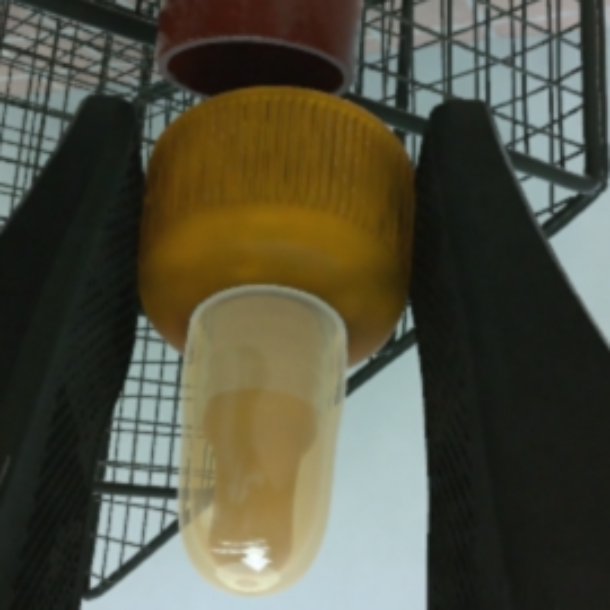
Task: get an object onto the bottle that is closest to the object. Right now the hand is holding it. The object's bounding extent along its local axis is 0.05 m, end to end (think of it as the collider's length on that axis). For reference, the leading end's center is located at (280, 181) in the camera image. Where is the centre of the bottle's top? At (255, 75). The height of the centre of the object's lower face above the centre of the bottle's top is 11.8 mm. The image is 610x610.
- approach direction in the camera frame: [0.08, -0.96, 0.27]
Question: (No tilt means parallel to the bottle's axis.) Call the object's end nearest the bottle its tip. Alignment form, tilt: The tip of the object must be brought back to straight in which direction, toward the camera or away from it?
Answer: The tip must be brought back 28° toward the camera.
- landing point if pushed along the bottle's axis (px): (286, 90)
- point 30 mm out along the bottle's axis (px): (235, 323)
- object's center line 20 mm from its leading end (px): (270, 317)
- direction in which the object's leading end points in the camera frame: [0.09, -0.72, 0.69]
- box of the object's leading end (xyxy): [148, 83, 414, 264]
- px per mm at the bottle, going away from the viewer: 2.9
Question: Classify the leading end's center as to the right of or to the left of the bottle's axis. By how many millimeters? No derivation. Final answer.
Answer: right, 4 mm
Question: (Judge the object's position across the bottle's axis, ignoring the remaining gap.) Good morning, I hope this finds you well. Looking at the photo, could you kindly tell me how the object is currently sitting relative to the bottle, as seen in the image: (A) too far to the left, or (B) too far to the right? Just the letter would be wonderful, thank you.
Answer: B
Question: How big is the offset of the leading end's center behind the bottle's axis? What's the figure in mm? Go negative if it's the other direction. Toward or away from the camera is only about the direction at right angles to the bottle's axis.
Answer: 5
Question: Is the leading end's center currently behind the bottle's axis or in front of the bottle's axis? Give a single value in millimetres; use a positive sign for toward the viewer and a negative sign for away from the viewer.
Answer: -5
